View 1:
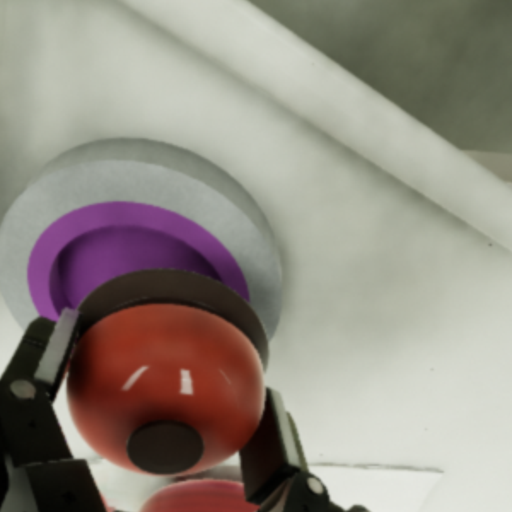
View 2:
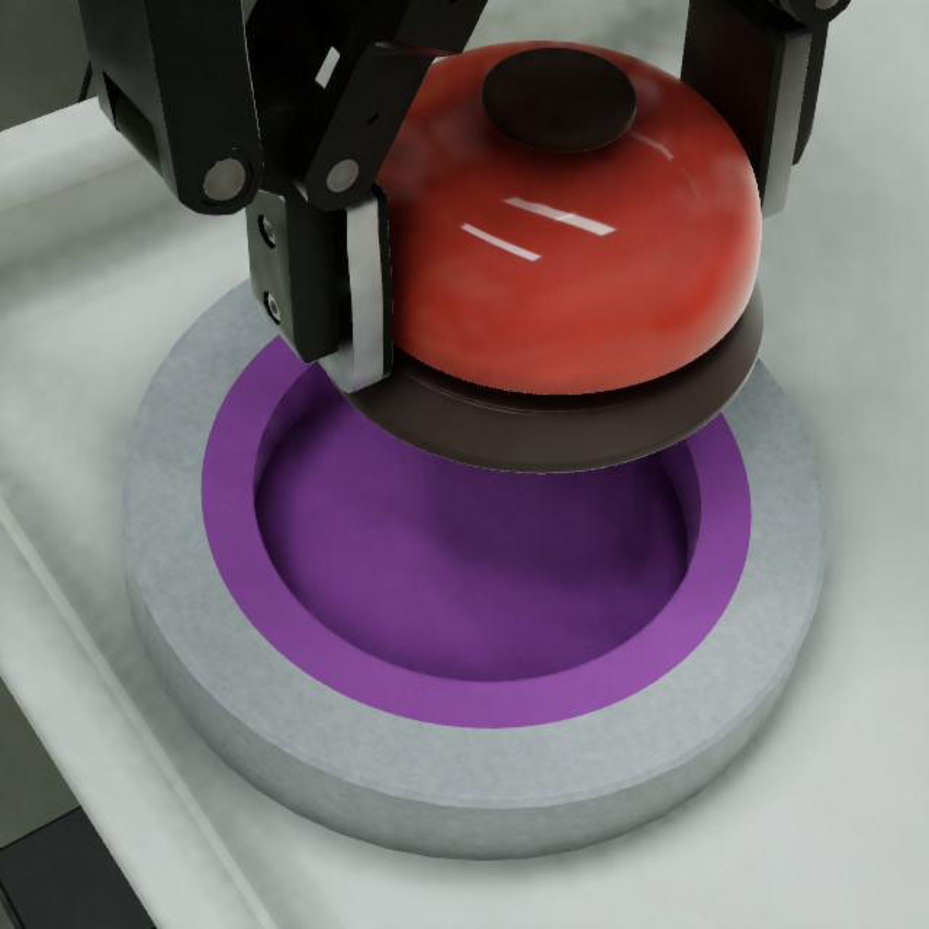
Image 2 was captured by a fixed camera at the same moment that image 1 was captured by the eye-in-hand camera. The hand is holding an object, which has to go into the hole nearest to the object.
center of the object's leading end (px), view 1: (168, 355)
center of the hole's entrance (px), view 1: (139, 307)
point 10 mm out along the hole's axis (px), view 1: (135, 324)
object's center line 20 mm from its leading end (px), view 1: (165, 394)
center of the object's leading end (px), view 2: (535, 313)
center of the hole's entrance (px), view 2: (478, 489)
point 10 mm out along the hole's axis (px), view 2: (485, 453)
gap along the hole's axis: 28.1 mm
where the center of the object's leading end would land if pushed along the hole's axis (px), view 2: (515, 418)
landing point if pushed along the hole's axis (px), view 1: (177, 305)

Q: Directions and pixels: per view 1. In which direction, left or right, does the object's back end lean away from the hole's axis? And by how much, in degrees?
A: 3 degrees right

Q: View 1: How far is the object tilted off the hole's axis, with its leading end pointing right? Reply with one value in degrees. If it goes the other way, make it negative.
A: -3

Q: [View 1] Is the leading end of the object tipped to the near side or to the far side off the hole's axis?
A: far side

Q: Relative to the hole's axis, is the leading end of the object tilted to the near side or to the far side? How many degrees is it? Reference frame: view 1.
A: 7 degrees to the far side

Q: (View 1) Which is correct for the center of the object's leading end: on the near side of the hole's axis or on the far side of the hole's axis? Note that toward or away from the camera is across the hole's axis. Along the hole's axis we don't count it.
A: near side

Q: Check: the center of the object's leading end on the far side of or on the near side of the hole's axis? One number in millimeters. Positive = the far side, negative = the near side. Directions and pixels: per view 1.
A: -6.0

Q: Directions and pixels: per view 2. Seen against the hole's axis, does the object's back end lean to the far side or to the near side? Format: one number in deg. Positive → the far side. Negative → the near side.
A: 7

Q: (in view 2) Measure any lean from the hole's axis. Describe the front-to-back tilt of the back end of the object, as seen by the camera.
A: Leaning away from the camera

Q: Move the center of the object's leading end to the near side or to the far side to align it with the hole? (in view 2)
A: near side

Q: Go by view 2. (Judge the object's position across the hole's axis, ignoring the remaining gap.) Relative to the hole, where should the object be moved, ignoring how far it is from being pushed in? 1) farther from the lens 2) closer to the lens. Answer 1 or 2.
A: 2
